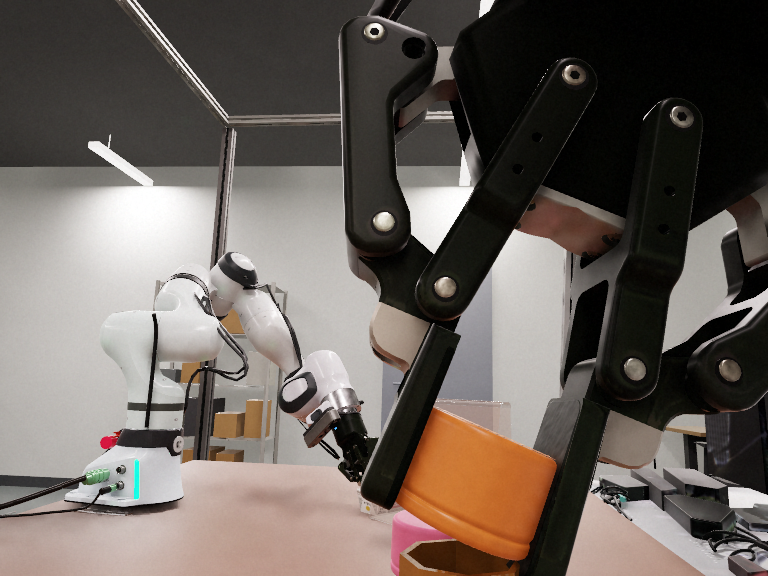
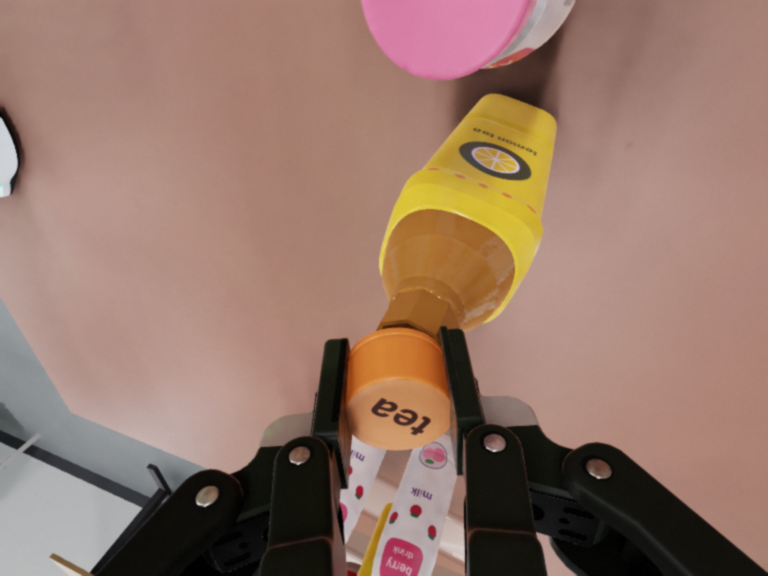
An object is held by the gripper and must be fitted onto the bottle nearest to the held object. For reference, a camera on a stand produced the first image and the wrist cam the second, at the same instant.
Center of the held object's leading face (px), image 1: (453, 523)
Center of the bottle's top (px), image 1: (461, 555)
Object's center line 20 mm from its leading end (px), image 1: (488, 434)
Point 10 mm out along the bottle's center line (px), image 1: (461, 505)
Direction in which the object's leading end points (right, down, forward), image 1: [-0.40, 0.90, -0.16]
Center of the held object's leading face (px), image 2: (396, 363)
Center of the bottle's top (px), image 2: (407, 350)
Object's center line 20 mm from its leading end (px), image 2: (398, 415)
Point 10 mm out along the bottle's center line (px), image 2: (397, 371)
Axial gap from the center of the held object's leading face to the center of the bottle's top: 6 mm
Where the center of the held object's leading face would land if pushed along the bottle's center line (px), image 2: (402, 349)
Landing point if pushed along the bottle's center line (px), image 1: (453, 556)
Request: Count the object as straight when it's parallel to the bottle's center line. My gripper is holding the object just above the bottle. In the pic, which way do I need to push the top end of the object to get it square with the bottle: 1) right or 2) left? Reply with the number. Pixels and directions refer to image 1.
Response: 2
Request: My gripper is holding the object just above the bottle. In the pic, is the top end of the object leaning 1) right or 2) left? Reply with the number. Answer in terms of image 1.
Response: 1
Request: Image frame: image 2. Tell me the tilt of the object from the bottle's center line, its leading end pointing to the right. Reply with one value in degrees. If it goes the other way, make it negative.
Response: -20
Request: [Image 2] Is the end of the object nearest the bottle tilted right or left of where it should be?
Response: left
